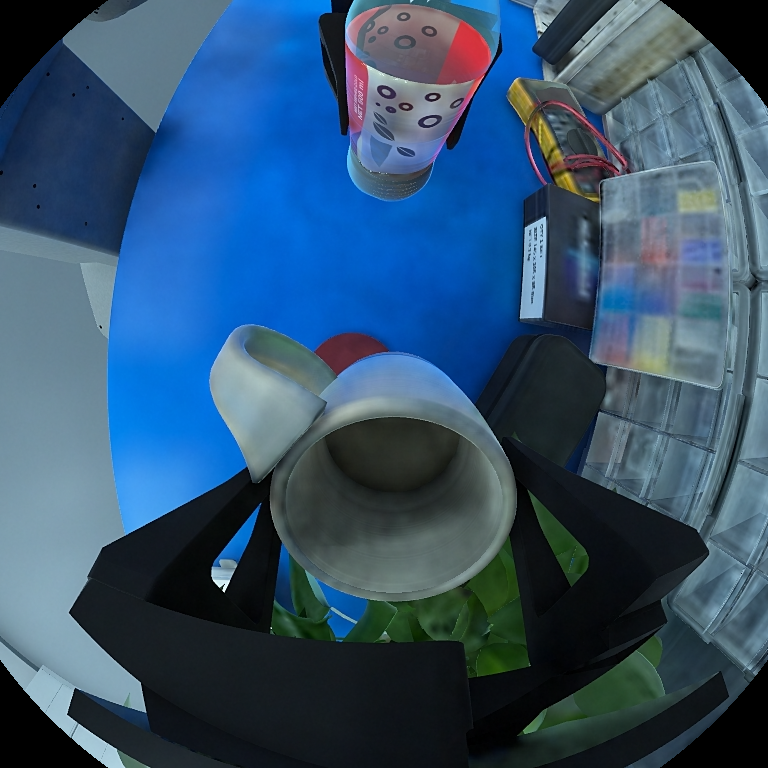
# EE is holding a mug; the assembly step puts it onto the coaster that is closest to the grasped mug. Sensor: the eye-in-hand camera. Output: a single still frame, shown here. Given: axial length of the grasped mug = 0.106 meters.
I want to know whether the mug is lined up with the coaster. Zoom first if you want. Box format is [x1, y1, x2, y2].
[280, 290, 580, 590]
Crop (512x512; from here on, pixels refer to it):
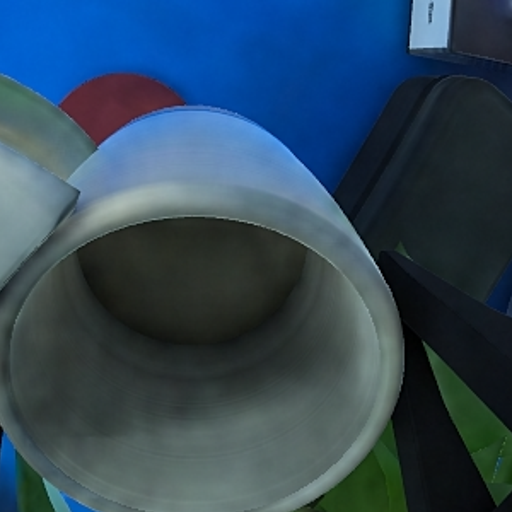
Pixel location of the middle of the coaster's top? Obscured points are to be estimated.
(122, 153)
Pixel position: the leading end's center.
(191, 224)
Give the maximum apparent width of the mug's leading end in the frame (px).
235 px
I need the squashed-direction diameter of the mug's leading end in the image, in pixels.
223 px
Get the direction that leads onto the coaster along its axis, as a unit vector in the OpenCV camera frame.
[-0.10, -0.16, 0.98]
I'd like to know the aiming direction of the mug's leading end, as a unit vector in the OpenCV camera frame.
[0.00, -0.18, 0.98]
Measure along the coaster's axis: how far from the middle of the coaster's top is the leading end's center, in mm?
Can't tell exactly from nearly end-on: roughly 99 to 130 mm. A look from the side would help.
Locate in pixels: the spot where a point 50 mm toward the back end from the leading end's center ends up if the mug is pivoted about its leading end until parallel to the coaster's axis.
(216, 277)
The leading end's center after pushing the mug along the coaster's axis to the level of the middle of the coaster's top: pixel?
(164, 164)
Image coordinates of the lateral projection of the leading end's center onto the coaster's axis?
(124, 207)
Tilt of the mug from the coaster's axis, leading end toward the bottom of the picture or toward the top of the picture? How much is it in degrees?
Up, 1°
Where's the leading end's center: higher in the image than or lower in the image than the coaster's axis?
Lower
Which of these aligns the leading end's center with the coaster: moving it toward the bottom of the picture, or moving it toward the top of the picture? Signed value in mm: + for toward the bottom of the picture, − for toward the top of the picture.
-7
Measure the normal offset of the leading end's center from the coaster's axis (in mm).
23 mm
